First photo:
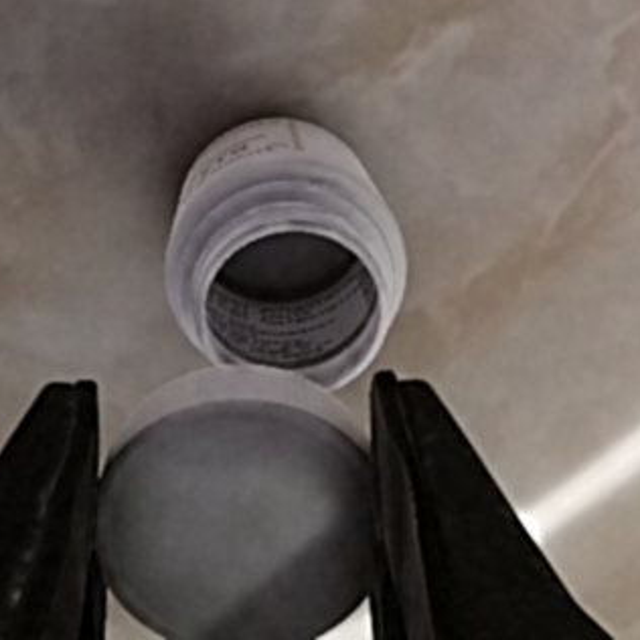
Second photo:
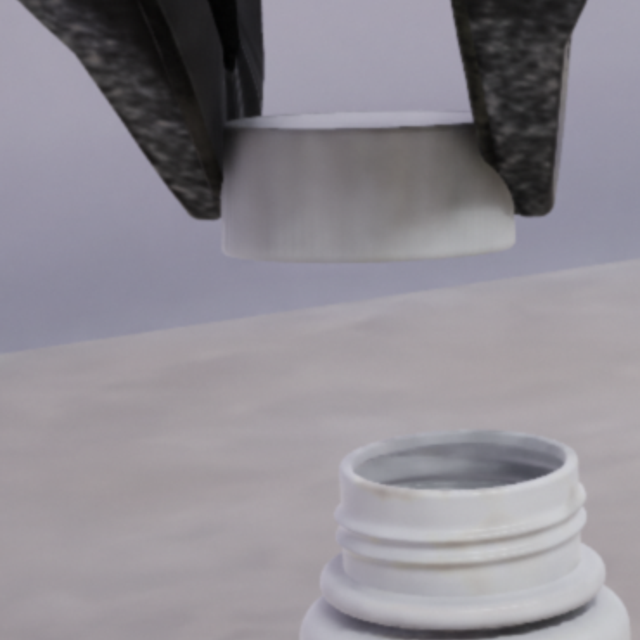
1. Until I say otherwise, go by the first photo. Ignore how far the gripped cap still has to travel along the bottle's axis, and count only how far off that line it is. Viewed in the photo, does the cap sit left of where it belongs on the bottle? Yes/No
Yes

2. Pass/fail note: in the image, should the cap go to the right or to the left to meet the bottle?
To the right

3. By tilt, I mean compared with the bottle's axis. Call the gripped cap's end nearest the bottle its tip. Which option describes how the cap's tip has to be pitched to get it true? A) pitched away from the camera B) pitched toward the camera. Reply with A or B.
B

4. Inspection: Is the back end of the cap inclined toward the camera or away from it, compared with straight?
The back end is inclined 7° toward the camera.

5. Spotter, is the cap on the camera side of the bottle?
No

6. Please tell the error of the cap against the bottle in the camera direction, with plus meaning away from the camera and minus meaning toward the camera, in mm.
+11.4 mm
